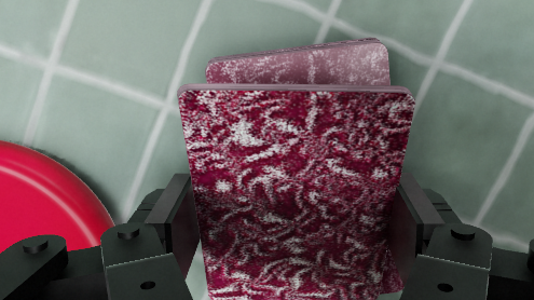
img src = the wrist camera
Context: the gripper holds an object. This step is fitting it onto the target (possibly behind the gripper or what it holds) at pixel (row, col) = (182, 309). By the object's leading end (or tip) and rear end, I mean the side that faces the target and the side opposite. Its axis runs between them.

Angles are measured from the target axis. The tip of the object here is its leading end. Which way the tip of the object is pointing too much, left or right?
It points too much to the right.
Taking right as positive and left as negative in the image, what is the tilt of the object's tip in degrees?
4°
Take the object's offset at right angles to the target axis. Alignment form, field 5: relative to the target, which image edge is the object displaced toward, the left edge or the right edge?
Left edge
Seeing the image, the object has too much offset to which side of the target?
The left
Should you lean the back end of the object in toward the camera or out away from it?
toward
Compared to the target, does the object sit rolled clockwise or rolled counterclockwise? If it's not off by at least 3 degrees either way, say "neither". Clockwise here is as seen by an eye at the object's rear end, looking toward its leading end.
Clockwise
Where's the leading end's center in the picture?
[292, 205]
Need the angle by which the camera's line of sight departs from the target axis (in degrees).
21
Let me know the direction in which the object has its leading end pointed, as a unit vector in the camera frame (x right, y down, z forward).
[0.04, -0.59, 0.81]
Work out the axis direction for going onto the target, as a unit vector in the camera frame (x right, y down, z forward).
[0.02, -0.21, 0.98]
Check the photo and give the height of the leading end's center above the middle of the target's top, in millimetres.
18.6
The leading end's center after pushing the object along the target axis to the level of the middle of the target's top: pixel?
[291, 182]
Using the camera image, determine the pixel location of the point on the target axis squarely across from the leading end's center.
[313, 205]
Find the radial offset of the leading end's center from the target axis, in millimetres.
6.1
